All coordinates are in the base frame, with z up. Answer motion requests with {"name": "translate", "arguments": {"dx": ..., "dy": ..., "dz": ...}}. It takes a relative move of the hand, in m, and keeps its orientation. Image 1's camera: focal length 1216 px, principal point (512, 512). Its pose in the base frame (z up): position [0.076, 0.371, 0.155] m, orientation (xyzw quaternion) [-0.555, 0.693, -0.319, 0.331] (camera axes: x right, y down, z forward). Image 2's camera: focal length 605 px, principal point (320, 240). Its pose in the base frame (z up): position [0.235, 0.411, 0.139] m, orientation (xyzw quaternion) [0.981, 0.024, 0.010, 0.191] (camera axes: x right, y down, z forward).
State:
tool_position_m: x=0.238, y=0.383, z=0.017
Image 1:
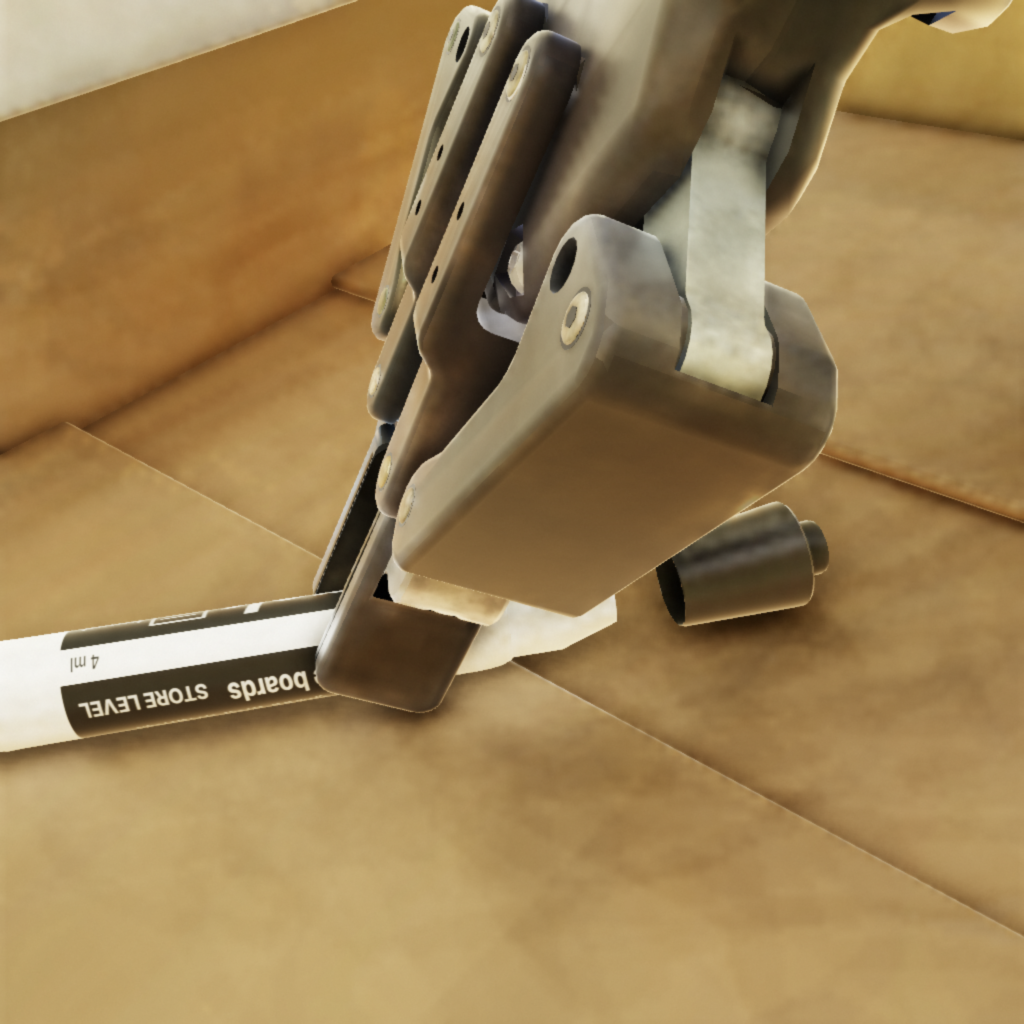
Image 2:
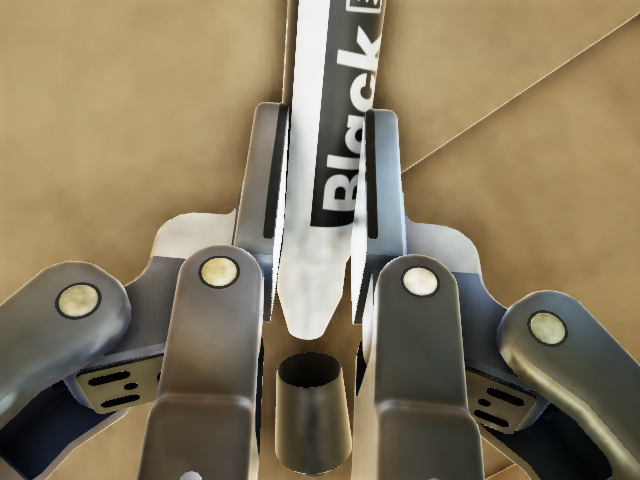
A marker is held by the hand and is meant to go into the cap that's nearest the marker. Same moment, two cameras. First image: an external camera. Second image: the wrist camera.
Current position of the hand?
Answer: x=0.238, y=0.383, z=0.017

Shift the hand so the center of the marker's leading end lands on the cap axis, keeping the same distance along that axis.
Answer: {"name": "translate", "arguments": {"dx": 0.000, "dy": 0.000, "dz": 0.000}}

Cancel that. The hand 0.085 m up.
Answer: {"name": "translate", "arguments": {"dx": 0.000, "dy": 0.000, "dz": 0.085}}
